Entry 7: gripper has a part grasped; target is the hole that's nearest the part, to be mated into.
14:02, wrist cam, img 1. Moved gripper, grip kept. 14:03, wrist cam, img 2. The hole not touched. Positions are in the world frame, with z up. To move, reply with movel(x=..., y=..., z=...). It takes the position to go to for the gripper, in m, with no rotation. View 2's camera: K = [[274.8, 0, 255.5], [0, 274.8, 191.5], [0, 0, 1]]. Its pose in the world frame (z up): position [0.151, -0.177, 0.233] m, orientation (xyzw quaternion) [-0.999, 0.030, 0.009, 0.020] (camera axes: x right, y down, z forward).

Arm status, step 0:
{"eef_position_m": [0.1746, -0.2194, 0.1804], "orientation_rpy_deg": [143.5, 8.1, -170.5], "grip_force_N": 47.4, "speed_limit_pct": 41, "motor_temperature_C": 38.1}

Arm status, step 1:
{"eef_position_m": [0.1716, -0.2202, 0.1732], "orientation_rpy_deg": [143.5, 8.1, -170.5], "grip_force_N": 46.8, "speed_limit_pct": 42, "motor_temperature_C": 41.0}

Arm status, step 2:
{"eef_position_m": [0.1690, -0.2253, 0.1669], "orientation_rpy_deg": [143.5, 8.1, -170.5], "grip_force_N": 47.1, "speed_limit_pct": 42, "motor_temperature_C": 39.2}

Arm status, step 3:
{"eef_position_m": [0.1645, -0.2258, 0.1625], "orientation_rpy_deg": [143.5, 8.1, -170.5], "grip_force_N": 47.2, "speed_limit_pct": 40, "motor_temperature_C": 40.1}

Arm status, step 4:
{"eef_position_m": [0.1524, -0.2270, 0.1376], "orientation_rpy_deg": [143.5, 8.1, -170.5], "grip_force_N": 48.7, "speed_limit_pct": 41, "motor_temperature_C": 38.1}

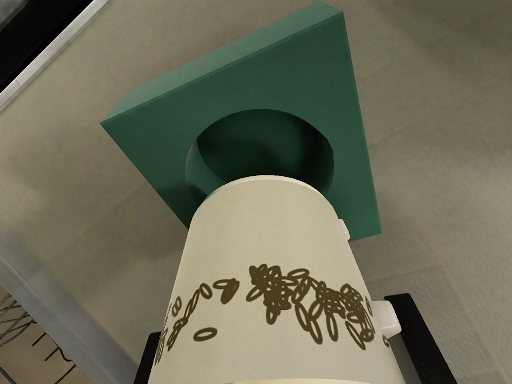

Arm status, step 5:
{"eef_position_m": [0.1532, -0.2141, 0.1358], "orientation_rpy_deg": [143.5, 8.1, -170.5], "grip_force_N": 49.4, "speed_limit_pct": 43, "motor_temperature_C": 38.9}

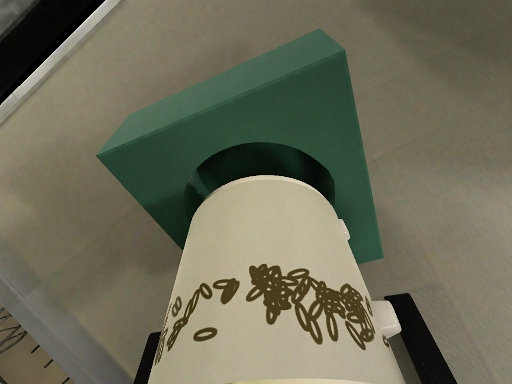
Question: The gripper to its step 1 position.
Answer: movel(x=0.1716, y=-0.2202, z=0.1732)

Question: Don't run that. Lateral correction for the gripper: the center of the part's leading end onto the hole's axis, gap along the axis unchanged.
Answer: movel(x=0.1522, y=-0.2102, z=0.1392)

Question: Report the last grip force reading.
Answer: 49.4 N
